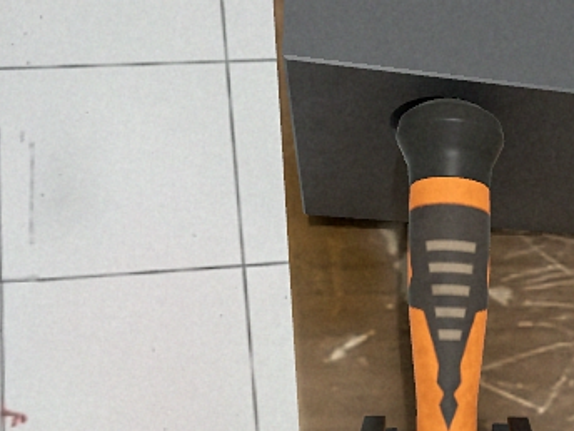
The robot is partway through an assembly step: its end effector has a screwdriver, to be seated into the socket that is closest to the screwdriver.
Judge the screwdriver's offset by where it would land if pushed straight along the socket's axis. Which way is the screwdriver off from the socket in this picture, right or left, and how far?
Right, 1.7 mm
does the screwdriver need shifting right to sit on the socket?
no
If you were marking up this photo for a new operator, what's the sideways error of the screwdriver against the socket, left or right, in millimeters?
Right, 1.7 mm
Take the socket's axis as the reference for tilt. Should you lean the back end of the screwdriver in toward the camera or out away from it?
toward
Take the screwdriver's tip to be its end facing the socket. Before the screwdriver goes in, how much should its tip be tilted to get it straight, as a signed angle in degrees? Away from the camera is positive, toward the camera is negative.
+8.7°
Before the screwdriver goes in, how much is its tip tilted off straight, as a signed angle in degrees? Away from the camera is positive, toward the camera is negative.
-8.7°
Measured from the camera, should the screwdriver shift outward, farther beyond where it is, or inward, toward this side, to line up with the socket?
Outward
